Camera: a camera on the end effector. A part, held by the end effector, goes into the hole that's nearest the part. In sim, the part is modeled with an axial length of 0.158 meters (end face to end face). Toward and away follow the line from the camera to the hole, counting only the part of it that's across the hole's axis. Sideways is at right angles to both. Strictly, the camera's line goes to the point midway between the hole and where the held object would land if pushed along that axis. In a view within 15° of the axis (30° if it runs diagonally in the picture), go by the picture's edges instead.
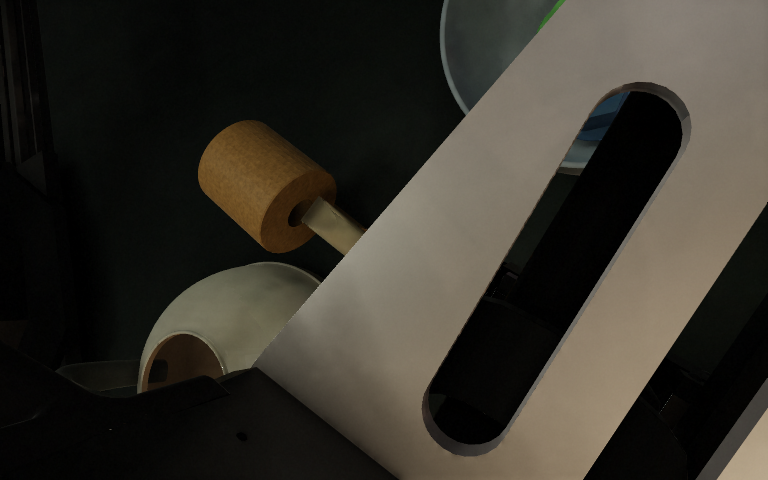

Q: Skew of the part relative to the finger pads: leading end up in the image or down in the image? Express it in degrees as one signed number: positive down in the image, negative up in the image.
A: 0
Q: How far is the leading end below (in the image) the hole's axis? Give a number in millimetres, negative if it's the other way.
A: -4.3
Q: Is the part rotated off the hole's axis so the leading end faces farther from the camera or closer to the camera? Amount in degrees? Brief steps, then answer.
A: If it were straight, the part would be seen about 57° from end-on
It's seen about 43° from end-on
Its tail end leans 57 - 43 = 14° closer to the camera, so its leading end points farther from the camera
Answer: farther, 14°
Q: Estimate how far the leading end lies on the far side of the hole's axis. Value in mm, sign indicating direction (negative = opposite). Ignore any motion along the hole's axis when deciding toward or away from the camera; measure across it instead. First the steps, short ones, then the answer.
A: Leading end at (311, 209), hole at (300, 213)
Gap along the axis ≈ 1.1 mm
Pushed straight in, it lands at (309, 207)
Its miss has a component of 3.1 px farther from the camera
Scale that way ≈ 1.3 px/mm
Offset = 3.1 / 1.3 = 2.4 mm
Answer: 2.4
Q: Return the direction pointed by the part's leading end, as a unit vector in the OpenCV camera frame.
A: [-0.62, -0.46, 0.63]
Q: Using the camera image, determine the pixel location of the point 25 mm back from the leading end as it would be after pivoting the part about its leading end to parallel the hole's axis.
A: (351, 241)
